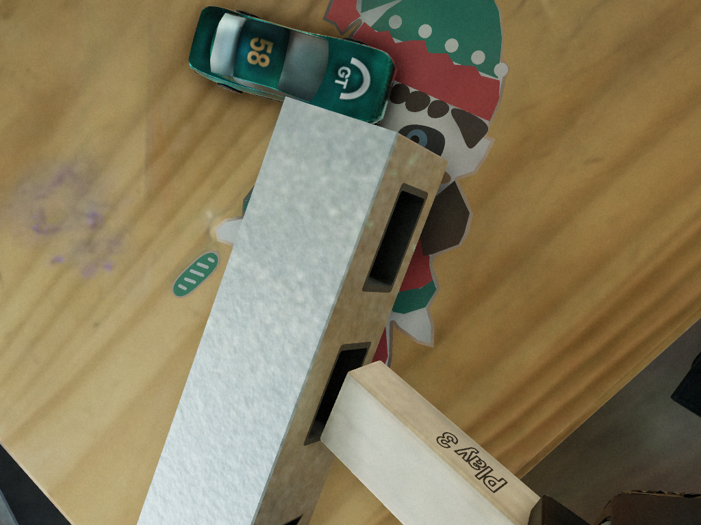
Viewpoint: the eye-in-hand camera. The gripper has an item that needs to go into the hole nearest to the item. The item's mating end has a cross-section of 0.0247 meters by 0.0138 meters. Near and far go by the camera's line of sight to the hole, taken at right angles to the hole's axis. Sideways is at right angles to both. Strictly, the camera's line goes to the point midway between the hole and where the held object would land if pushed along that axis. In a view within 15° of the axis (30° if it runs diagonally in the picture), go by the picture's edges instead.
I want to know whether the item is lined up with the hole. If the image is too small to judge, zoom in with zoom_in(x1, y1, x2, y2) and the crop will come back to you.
zoom_in(190, 155, 560, 525)
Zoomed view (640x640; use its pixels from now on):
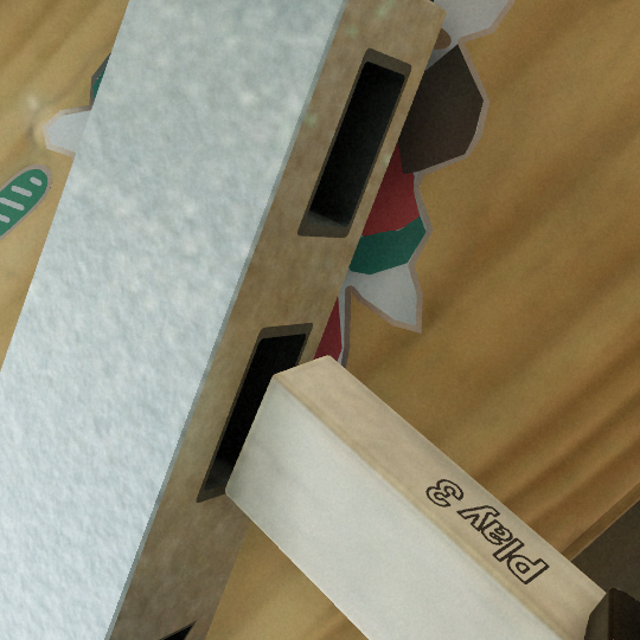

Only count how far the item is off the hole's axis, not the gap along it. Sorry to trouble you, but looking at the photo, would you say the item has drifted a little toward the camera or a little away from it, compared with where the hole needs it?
toward

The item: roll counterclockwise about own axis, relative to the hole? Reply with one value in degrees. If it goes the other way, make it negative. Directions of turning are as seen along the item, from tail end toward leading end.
+15.0

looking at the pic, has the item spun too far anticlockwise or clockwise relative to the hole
anticlockwise

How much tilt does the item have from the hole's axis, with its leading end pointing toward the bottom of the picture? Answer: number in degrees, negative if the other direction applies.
-12.0

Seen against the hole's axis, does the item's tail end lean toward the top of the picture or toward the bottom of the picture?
down
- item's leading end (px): [275, 422]
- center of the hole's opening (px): [256, 410]
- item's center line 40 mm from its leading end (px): [466, 601]
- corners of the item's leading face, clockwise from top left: [271, 372], [329, 351], [278, 466], [221, 492]
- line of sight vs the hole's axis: 66.1 degrees
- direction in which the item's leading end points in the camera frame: [-0.67, -0.52, 0.52]
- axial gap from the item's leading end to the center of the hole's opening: 0.0051 m
